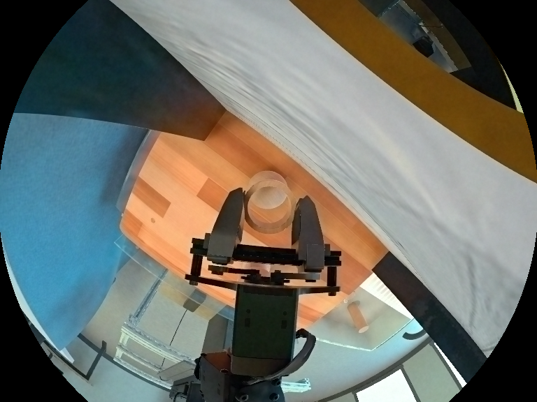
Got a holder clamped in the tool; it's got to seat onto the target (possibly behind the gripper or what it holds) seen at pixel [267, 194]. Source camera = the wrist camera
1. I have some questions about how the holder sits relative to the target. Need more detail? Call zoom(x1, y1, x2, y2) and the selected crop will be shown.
zoom(230, 160, 330, 260)
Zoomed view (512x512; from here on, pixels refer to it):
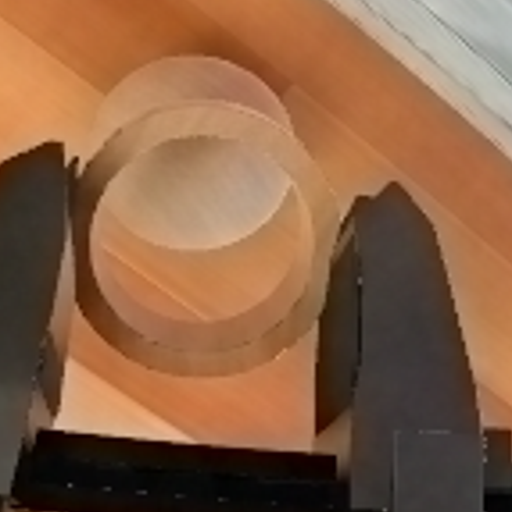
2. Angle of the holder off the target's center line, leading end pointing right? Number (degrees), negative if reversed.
0
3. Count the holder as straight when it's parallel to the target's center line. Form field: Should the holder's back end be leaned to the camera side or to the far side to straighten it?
The back end should be leaned 7° to the far side.
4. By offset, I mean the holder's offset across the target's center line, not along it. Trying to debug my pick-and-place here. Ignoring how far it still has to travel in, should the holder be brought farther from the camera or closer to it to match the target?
Closer
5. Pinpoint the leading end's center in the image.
[200, 226]
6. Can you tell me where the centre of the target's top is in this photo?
[194, 176]
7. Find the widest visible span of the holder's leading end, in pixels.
255 px
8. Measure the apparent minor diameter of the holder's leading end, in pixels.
247 px
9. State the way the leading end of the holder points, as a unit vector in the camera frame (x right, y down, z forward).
[-0.02, -0.18, 0.98]
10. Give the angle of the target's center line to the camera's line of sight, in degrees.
15°
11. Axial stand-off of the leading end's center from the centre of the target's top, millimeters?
Hard to tell at this size: probably 16 to 35 mm. A closer look would settle it.
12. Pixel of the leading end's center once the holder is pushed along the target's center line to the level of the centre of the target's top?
[193, 183]
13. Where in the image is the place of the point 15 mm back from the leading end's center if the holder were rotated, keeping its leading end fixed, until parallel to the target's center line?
[204, 257]
